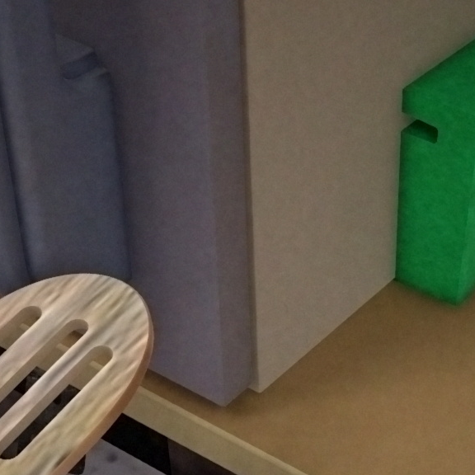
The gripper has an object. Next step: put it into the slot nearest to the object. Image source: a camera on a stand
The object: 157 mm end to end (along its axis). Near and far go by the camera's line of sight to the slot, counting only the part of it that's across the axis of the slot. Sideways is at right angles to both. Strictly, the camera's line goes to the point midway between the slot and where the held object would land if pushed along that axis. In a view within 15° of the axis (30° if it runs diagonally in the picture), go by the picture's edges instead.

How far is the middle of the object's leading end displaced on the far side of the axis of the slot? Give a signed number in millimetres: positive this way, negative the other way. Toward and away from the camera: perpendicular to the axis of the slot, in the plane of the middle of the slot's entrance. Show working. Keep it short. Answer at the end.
Leading end at x=123, y=284, slot at x=367, y=108
Gap along the axis ≈ 78.2 mm
Pushed straight in, it lands at x=372, y=88
Its miss has a component of 16.1 px toward the camera
Scale that way ≈ 3.71 px/mm
Offset = 16.1 / 3.71 = 4.3 mm
Answer: -4.3

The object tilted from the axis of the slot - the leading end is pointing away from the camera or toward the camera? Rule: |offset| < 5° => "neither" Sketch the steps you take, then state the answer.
If it were straight, the object would be seen about 54° from end-on
It's seen about 63° from end-on
Its back end leans 63 - 54 = 9° away from the camera, so its leading end points toward the camera
Answer: Toward

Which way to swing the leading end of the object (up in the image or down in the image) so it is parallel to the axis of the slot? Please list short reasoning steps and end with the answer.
Leading end at x=123, y=284
20 mm back along its center line: x=39, y=368
If it were straight, that would be at x=37, y=352
The difference has a component of 13.9 px down in the image
At about 6.65 px/mm, that's 13.9 / 6.65 = 2.1 mm
Its back end leans asin(2.1 / 20) = 6° that way, so its leading end points up in the image
Answer: Down

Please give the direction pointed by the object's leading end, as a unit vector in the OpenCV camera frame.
[0.52, -0.64, 0.57]

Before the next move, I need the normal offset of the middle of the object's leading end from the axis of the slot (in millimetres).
5.0 mm
